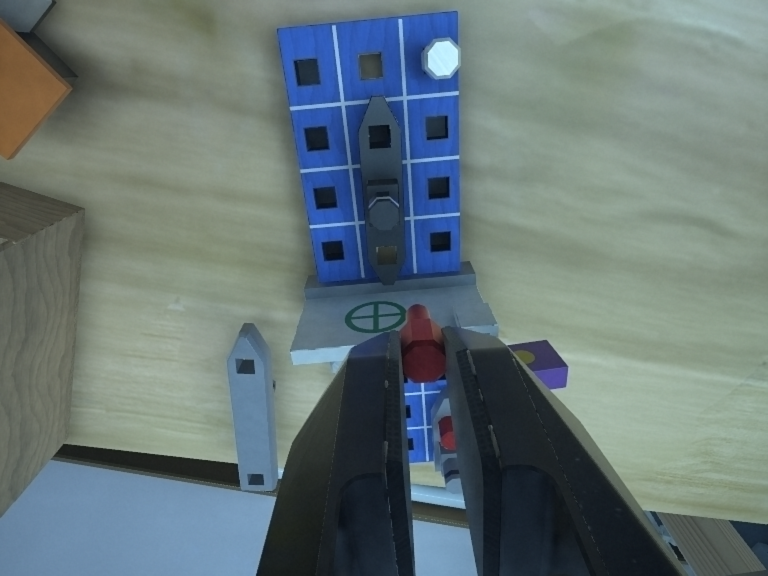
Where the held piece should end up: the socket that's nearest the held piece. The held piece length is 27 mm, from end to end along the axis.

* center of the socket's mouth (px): (386, 255)
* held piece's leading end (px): (416, 310)
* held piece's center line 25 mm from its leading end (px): (423, 359)
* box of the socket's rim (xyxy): [376, 245, 397, 265]
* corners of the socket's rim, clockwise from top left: (376, 246), (396, 245), (397, 264), (377, 265)
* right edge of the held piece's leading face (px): (426, 309)
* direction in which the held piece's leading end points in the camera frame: [0.01, -0.39, 0.92]
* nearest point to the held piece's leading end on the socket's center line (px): (390, 328)
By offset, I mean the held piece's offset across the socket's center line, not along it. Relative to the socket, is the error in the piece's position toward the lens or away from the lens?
Toward the lens
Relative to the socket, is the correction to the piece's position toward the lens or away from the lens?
Away from the lens
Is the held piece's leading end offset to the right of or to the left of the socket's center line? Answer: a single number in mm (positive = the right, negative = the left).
8
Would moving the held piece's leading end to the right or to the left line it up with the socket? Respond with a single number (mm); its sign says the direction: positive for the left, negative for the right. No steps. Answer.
8
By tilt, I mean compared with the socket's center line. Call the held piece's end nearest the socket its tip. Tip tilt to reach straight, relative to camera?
3.7° toward the camera.
